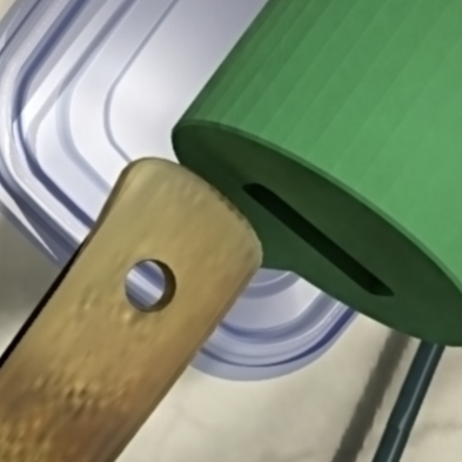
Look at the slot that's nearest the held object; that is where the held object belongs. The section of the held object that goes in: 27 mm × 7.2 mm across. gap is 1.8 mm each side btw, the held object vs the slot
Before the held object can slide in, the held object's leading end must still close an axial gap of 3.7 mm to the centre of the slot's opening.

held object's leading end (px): (214,188)
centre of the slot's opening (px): (318,241)
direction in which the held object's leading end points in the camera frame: [0.59, -0.80, 0.13]
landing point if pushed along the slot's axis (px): (227,170)
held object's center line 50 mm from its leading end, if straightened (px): (26,444)
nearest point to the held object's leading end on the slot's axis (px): (306,259)

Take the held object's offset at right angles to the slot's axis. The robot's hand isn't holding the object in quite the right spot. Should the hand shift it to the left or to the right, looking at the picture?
It should shift it to the right.

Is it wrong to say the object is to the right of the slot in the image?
Yes

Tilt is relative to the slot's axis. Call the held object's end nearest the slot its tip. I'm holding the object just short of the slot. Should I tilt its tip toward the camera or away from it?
Away from the camera.

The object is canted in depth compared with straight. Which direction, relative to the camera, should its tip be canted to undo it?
Away from the camera

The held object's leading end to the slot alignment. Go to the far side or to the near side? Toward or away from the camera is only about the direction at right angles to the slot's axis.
far side

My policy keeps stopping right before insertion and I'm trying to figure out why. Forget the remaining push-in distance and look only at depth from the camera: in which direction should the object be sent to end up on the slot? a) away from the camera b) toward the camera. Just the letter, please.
a
